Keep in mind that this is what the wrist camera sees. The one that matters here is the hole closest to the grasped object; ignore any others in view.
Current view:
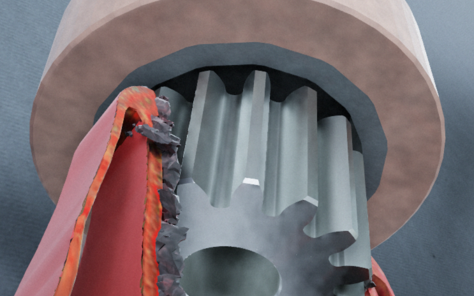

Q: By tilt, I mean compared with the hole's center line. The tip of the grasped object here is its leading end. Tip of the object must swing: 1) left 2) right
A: 1
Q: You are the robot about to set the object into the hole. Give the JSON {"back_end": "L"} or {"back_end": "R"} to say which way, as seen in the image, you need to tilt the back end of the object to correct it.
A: {"back_end": "R"}
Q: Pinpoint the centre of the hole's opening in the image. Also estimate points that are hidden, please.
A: (238, 162)
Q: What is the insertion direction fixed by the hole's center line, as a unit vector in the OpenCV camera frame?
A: [-0.01, -0.65, 0.76]
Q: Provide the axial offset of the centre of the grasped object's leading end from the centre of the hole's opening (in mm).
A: 4 mm
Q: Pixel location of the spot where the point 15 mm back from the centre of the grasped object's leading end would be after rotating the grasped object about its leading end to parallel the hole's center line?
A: (239, 232)
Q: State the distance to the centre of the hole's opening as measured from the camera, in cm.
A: 13.9 cm
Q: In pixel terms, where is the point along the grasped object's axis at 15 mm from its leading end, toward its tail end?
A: (233, 230)
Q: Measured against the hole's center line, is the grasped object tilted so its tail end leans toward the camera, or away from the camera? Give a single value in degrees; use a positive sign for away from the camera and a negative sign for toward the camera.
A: -2
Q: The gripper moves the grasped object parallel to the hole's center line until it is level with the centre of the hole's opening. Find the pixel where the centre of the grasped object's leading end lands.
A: (240, 149)
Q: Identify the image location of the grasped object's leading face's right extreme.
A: (362, 172)
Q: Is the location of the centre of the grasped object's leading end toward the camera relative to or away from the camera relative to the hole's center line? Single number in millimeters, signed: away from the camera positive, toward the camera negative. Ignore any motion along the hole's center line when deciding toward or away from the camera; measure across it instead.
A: -3
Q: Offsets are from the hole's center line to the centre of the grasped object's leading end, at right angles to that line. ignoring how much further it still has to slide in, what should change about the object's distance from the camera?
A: make it farther
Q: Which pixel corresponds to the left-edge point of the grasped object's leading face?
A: (119, 159)
